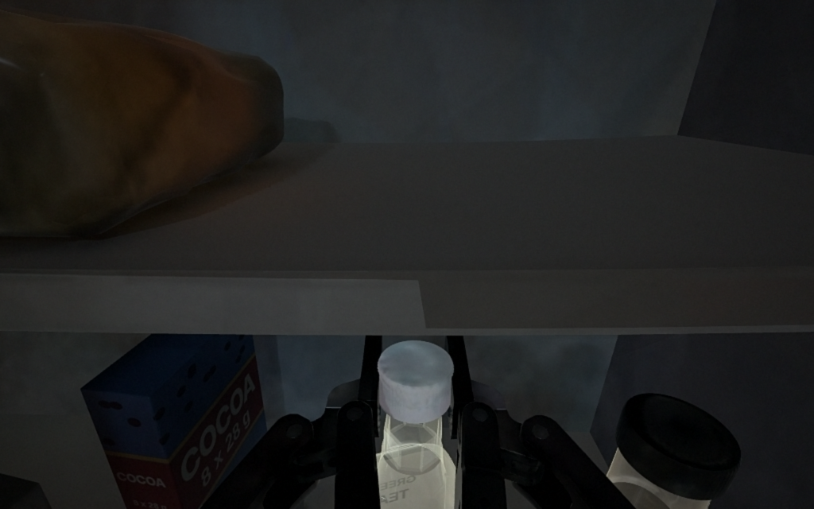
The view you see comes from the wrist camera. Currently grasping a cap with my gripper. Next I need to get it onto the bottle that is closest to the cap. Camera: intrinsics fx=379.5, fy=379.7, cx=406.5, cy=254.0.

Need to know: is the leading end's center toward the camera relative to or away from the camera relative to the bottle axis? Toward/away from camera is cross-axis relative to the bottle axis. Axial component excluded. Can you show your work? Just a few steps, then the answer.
Leading end at [414, 395], bottle at [413, 422]
Gap along the axis ≈ 10.6 mm
Pushed straight on, it lands at [413, 414]
Its miss has a component of 7.9 px away from the camera
Scale that way ≈ 1.88 px/mm
Offset = 7.9 / 1.88 = 4.2 mm
=> away
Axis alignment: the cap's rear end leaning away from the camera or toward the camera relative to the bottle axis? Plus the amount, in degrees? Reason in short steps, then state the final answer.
Leading end at [414, 395]
10 mm back along its center line: [415, 375]
If it were straight, that would be at [415, 375]
The difference has a component of 0.4 px away from the camera
At about 1.69 px/mm, that's 0.4 / 1.69 = 0.2 mm
Its rear end leans asin(0.2 / 10) = 1° that way, so its leading end points toward the camera
=> away, 1°
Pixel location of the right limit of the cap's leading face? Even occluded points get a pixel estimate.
[451, 397]
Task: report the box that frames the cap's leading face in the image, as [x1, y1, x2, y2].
[377, 371, 451, 423]
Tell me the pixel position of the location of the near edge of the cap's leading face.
[412, 423]
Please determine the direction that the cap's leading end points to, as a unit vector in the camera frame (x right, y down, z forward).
[-0.02, 0.93, 0.36]
